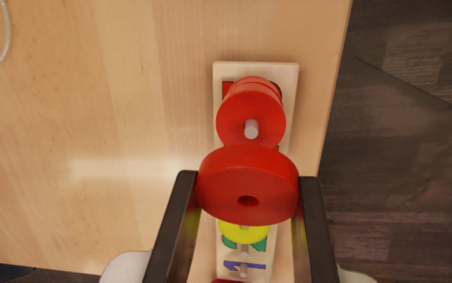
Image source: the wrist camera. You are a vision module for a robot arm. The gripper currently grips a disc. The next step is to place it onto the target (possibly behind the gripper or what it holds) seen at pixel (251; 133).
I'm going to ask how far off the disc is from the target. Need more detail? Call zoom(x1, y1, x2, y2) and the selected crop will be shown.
zoom(170, 50, 350, 230)
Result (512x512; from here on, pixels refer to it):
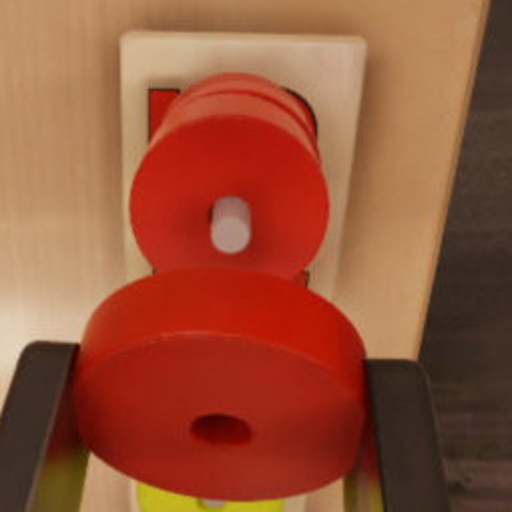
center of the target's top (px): [230, 236]
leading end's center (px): [220, 363]
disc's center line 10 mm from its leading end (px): [215, 430]
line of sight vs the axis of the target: 24°
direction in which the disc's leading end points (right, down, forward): [0.13, -0.70, 0.70]
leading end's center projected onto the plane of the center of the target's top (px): [227, 257]
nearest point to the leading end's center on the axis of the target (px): [224, 337]
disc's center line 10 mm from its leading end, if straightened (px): [217, 411]

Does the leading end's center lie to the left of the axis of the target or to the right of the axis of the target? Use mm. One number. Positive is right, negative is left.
-0.2

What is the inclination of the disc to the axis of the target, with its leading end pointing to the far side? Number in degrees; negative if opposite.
-19

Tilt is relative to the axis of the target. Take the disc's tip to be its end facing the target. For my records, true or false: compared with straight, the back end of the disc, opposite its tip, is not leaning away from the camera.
False

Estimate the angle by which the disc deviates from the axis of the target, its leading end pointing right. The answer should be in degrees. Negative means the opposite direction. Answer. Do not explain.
1

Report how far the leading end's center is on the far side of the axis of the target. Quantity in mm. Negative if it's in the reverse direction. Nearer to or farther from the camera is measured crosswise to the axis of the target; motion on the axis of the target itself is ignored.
4.0

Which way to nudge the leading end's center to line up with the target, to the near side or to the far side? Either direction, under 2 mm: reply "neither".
near side
